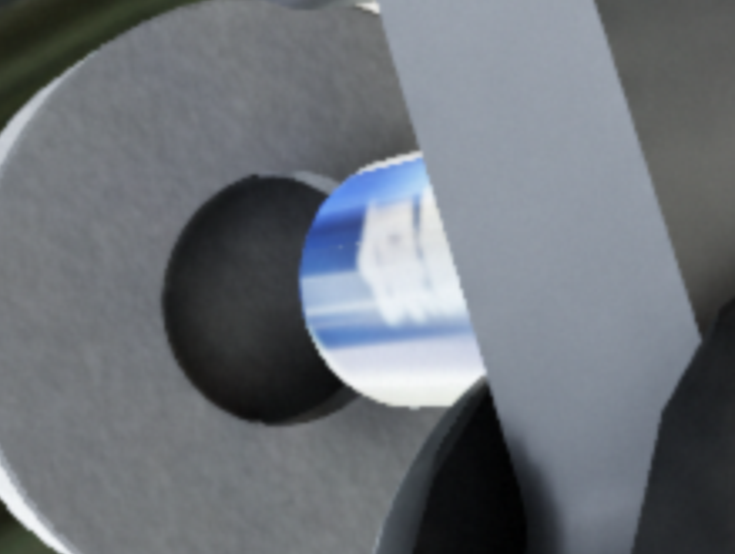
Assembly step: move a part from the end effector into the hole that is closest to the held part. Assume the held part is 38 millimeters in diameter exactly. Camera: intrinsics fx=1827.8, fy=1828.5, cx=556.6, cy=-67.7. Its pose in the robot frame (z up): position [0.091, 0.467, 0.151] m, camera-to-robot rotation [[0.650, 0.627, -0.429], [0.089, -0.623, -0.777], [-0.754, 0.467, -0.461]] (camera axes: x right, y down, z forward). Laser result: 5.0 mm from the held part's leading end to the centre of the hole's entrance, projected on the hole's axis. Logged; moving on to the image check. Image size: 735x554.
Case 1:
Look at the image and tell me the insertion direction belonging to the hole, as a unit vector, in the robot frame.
[-0.53, -0.85, 0.00]

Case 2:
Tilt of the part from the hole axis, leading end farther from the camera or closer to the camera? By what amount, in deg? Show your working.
If it were straight, the part would be seen about 20° from end-on
It's seen about 28° from end-on
Its rear end leans 28 - 20 = 8° farther from the camera, so its leading end points closer to the camera
Answer: 8° closer

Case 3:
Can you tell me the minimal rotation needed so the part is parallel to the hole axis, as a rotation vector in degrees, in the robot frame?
[6, -4, 2]

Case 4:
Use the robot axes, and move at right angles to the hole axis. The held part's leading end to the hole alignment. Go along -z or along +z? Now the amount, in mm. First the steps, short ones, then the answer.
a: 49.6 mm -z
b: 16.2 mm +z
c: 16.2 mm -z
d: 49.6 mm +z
Move down in the image ≈ 1.1 mm, along [0.74, -0.46, 0.49]
Move farther from the camera ≈ -18.0 mm, along [0.42, -0.26, -0.87]
z: 1.1 × 0.49 + -18.0 × -0.87 = 16.2 mm
Answer: b

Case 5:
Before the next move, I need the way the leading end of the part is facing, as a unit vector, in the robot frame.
[-0.56, -0.82, 0.12]

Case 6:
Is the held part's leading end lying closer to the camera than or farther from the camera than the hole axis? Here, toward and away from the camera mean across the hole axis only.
Farther

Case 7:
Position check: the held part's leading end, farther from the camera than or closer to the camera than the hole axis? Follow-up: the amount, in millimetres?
18.0 mm farther
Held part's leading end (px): [407, 281]
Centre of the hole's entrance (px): [286, 296]
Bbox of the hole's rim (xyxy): [162, 170, 404, 425]
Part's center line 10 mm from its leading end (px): [437, 277]
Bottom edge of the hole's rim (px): [291, 425]
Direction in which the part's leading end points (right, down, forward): [-0.53, 0.22, 0.82]
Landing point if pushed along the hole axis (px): [396, 281]
